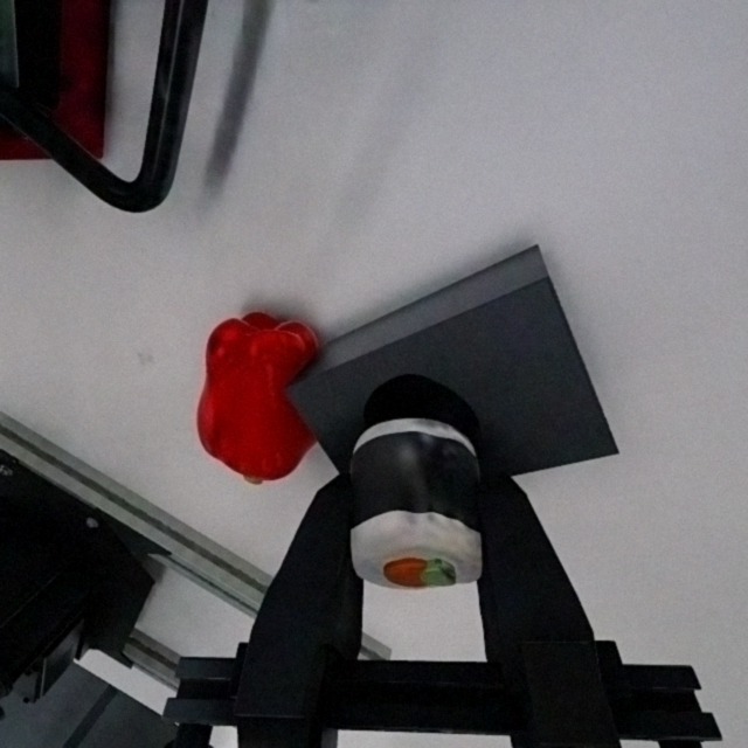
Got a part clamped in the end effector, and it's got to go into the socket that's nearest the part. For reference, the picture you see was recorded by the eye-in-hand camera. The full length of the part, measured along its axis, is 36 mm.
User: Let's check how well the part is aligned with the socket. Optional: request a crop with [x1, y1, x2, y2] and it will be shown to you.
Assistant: [340, 290, 670, 620]
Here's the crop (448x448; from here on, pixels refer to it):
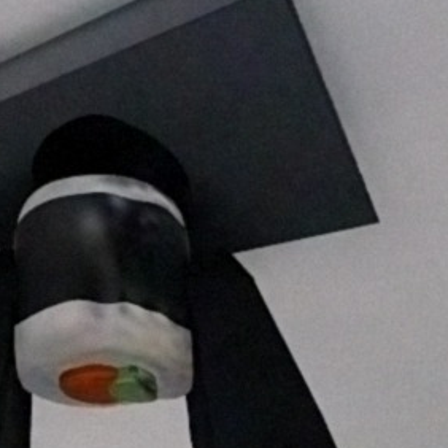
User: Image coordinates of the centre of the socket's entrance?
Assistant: (109, 186)
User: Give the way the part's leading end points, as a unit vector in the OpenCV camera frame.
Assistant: [0.03, -0.72, 0.70]
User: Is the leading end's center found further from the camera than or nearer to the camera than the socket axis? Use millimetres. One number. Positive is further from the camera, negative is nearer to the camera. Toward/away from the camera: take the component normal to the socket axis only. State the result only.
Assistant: -1
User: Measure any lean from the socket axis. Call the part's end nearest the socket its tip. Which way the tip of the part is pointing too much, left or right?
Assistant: It points too much to the left.
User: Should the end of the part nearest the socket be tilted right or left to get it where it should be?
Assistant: right
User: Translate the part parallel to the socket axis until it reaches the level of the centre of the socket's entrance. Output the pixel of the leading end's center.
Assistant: (110, 184)
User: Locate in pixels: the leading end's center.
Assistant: (99, 217)
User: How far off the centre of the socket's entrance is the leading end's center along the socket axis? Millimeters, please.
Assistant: 12 mm
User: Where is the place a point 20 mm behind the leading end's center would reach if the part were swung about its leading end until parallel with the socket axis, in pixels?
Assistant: (78, 285)
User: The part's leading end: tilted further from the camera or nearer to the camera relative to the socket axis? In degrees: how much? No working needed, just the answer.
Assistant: 15° nearer
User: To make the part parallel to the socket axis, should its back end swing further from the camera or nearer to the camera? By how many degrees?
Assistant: 15° nearer
